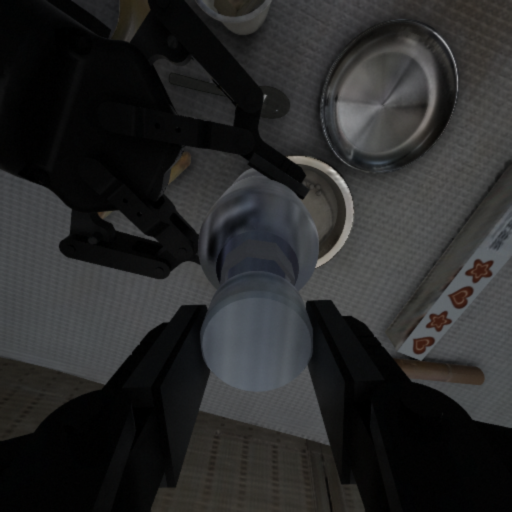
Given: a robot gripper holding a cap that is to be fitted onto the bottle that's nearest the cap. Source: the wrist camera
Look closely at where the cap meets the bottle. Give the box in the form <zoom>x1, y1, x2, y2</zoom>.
<zoom>160, 210, 340, 390</zoom>
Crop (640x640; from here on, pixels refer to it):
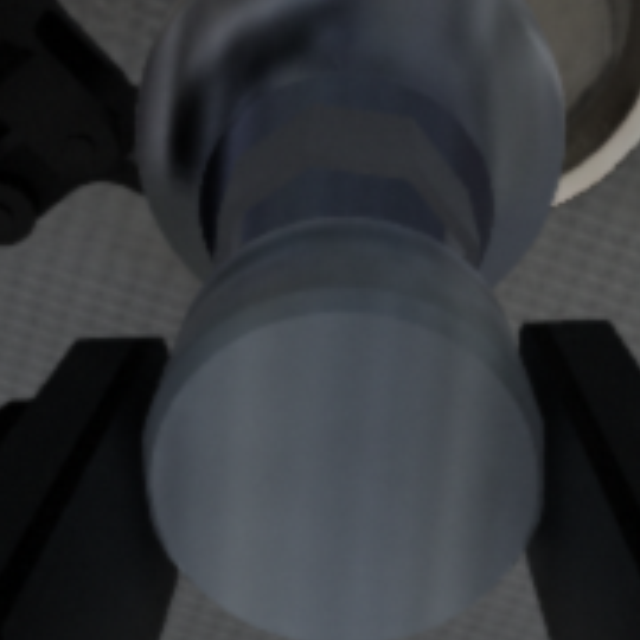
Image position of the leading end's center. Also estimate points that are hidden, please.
(345, 377)
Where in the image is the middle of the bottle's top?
(342, 277)
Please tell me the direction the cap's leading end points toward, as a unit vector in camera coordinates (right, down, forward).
[0.01, -0.29, 0.96]
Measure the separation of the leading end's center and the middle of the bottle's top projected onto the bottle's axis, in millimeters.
5 mm
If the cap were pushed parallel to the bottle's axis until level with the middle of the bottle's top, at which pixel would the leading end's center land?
(346, 348)
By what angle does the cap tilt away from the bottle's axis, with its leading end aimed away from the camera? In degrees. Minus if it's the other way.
6
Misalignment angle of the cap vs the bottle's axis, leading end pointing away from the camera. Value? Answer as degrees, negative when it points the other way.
6
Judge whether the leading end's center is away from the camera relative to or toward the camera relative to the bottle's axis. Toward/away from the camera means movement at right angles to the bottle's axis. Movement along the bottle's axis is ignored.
Away
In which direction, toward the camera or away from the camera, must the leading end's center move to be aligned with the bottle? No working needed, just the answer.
Toward
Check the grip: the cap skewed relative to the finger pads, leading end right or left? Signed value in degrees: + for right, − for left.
0
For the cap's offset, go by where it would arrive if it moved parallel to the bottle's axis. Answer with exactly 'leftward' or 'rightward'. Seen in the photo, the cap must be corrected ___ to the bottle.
leftward
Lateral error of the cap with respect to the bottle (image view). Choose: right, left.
Right
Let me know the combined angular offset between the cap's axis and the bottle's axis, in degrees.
6°
